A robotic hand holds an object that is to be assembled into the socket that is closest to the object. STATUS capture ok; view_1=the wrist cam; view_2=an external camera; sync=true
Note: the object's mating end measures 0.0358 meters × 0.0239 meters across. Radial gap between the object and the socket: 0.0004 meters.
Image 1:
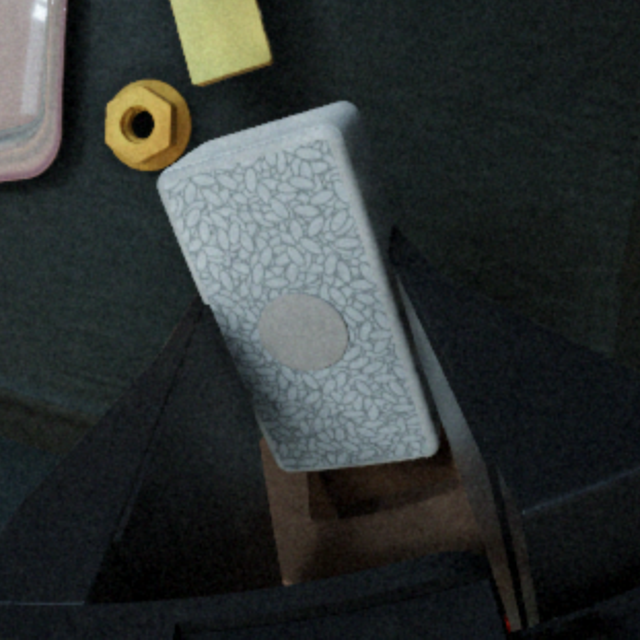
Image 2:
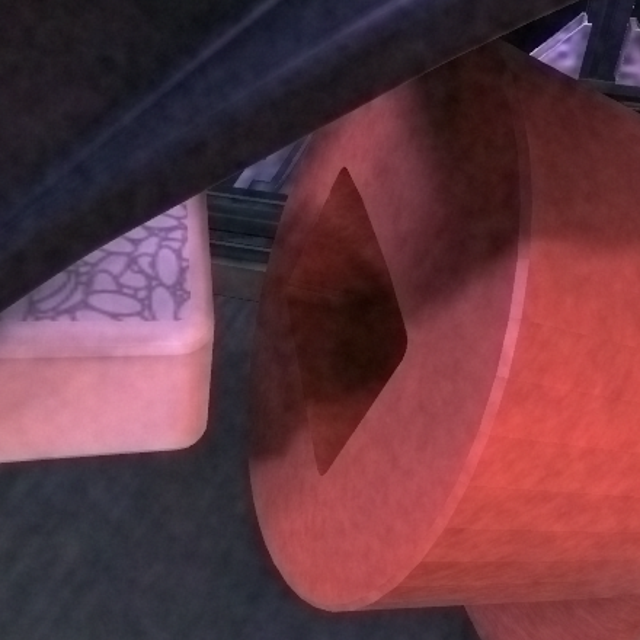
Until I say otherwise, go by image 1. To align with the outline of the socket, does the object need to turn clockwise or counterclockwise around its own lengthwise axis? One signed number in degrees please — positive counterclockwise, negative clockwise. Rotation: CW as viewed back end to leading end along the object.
11.7
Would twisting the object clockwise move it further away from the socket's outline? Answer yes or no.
Yes
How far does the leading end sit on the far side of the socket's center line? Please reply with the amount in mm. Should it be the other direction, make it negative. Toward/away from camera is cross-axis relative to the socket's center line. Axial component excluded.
-1.7
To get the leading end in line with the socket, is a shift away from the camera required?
Yes
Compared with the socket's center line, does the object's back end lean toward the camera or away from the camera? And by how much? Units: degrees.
Away, 13.9°
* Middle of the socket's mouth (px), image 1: [379, 469]
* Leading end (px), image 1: [366, 435]
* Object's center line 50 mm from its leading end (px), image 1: [292, 239]
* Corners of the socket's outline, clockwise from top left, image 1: [305, 447], [442, 413], [463, 490], [310, 526]
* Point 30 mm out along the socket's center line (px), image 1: [349, 394]
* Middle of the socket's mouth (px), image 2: [333, 308]
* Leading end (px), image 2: [205, 267]
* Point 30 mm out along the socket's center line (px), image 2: [74, 252]
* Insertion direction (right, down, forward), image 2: [0.86, 0.16, 0.48]
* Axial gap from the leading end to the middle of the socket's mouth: 16.9 mm
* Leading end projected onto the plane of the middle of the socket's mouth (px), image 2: [338, 297]
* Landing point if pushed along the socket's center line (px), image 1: [382, 474]
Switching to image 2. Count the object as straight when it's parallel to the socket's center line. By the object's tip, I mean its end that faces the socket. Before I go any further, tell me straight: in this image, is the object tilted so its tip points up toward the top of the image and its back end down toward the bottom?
Yes
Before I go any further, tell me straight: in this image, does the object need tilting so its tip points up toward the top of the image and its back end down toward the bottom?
No
